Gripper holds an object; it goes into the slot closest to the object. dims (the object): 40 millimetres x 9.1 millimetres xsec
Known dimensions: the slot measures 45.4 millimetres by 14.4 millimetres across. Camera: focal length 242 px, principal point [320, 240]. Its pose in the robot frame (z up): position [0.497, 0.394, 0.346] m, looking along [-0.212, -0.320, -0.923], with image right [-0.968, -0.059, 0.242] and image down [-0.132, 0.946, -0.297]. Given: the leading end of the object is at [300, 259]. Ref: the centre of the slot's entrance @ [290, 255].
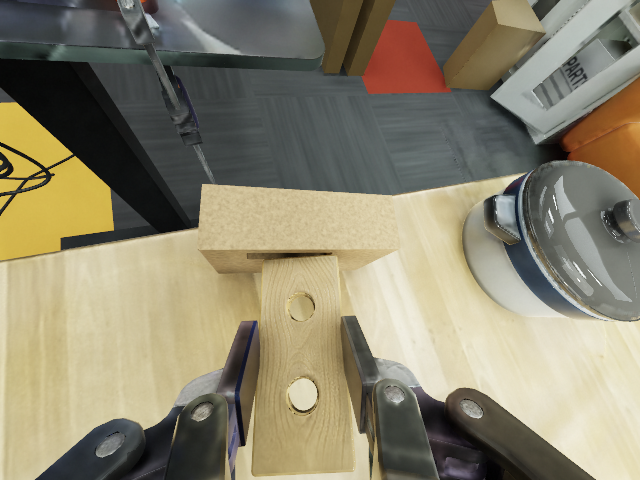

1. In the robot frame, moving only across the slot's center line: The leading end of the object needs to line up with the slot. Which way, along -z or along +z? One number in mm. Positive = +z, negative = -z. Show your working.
Move right ≈ -5.6 mm, along [-0.98, -0.13, 0.16]
Move farther from the camera ≈ 0.2 mm, along [-0.16, -0.02, -0.99]
z: -5.6 × 0.16 + 0.2 × -0.99 = -1.1 mm
Final answer: -1.1
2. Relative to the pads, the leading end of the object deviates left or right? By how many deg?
1° right
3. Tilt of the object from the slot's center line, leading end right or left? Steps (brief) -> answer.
Leading end at [300, 259]
50 mm back along its center line: [302, 361]
If it were straight, that would be at [305, 359]
The difference has a component of 3.0 px left
At about 2.13 px/mm, that's 3.0 / 2.13 = 1.4 mm
Its back end leans asin(1.4 / 50) = 2° that way, so its leading end points right
Final answer: Right
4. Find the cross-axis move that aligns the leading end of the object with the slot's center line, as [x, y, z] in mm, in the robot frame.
[5.5, 0.7, -1.1]
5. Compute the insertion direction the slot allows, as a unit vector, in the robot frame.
[0.13, -0.99, 0.00]
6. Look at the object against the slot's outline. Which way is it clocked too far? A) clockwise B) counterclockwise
B
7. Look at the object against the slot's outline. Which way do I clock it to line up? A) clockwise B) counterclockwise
A
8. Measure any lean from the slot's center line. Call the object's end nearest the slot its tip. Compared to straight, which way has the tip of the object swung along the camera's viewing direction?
Away from the camera
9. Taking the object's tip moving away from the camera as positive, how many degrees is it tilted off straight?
9°
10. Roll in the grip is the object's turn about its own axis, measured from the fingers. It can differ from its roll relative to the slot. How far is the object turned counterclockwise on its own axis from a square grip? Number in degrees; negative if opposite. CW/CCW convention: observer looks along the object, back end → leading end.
6
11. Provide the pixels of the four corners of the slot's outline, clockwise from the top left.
[246, 252], [333, 252], [326, 258], [247, 259]
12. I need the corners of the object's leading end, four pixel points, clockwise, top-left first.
[262, 258], [337, 253], [336, 259], [266, 264]
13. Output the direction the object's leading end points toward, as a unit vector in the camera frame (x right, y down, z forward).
[-0.05, -0.90, 0.43]
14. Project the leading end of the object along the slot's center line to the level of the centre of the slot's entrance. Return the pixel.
[300, 255]
